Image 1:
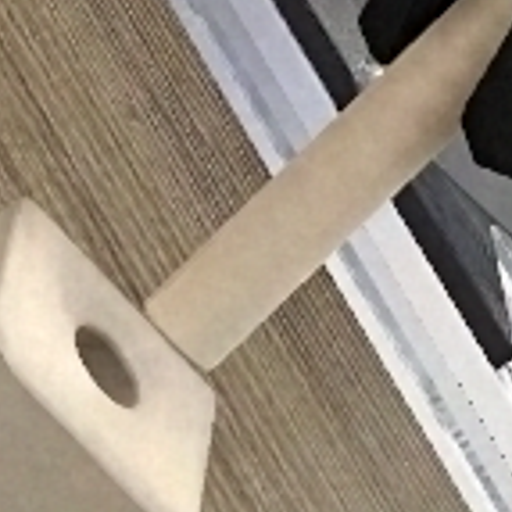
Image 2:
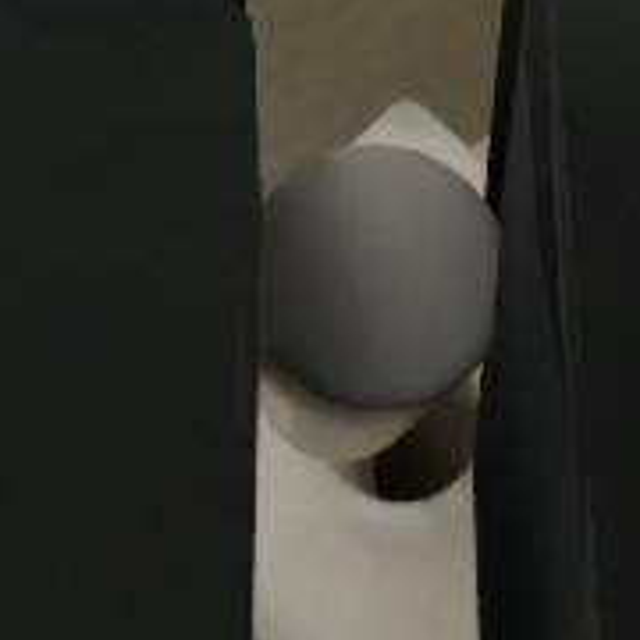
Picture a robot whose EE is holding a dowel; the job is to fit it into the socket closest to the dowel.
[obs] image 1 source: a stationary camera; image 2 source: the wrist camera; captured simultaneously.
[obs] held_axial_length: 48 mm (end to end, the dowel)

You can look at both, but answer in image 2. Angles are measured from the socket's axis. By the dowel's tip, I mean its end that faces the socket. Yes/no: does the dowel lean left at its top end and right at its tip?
no
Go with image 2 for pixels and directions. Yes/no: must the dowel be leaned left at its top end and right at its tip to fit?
yes
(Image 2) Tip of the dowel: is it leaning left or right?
Left.
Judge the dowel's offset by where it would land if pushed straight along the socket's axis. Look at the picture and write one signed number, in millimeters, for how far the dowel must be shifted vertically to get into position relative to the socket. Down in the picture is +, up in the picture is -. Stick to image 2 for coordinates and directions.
+0.9 mm
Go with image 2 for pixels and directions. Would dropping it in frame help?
Yes
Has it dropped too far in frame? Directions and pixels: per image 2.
No
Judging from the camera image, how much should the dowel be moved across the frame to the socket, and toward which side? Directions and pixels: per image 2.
2.1 mm toward the right
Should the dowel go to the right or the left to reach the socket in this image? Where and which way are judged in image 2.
The right
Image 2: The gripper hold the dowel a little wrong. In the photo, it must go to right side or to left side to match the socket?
Right side
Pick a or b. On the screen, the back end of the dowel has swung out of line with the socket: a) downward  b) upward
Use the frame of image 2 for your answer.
a
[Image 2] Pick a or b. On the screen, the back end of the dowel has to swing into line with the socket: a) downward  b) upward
b
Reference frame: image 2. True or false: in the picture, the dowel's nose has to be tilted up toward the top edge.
False
